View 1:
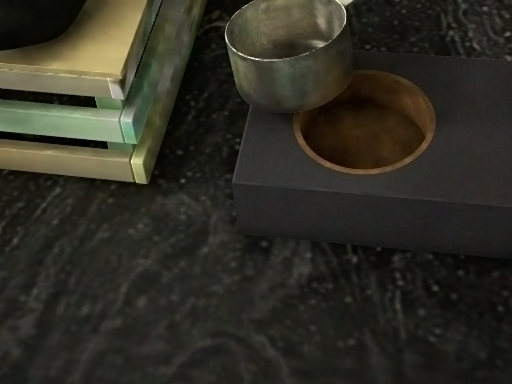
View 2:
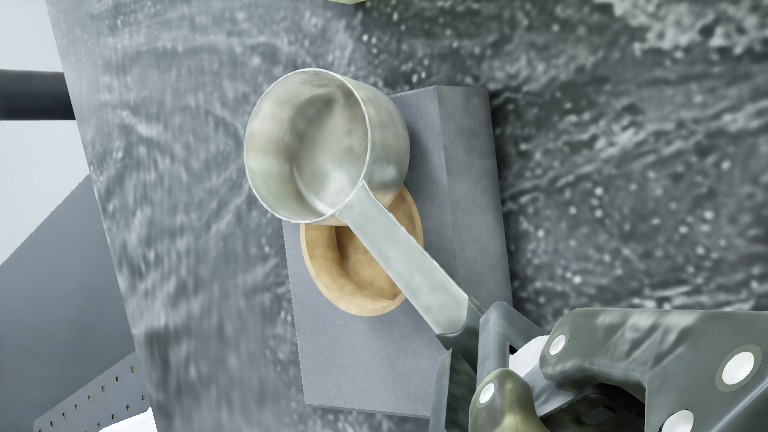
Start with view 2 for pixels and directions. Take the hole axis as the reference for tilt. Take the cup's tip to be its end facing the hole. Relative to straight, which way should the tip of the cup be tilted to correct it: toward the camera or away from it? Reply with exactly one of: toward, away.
toward
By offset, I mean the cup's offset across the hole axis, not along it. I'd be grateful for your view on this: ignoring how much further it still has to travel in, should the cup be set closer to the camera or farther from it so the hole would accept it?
farther
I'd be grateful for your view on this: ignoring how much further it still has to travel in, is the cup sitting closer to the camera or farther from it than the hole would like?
closer
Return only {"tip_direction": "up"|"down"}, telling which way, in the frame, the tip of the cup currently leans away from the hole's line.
{"tip_direction": "down"}
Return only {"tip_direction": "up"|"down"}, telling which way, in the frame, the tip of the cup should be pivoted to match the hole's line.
{"tip_direction": "up"}
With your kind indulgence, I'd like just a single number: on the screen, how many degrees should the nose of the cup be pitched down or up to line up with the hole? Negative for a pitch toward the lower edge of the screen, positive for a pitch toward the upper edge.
+8°
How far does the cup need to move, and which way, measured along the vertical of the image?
25.1 mm toward the bottom
